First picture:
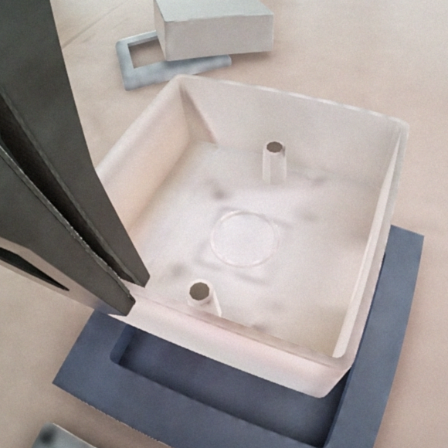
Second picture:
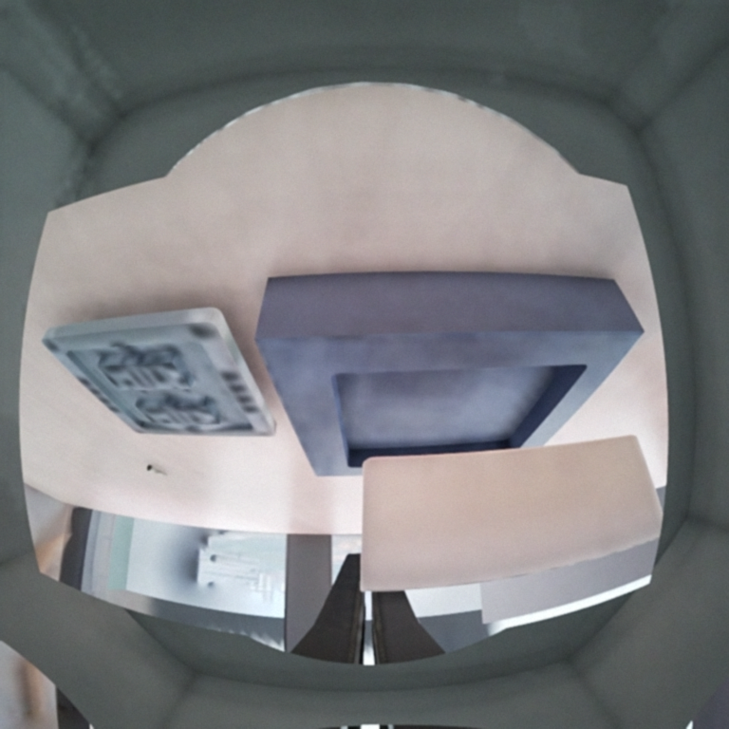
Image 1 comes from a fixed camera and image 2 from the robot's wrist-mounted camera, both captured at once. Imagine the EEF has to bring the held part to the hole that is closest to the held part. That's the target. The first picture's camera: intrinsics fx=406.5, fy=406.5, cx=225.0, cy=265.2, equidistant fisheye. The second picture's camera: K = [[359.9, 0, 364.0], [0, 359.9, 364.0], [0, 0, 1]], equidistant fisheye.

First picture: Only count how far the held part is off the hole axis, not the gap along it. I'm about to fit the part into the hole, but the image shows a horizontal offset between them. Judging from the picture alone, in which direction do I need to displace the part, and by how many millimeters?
Right, 3.1 mm.
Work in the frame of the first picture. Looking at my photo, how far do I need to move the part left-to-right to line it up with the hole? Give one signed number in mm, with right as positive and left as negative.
+3.1 mm
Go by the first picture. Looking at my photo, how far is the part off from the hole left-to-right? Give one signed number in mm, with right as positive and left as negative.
-3.1 mm
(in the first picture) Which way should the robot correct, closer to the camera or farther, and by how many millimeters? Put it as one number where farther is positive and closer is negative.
-9.6 mm
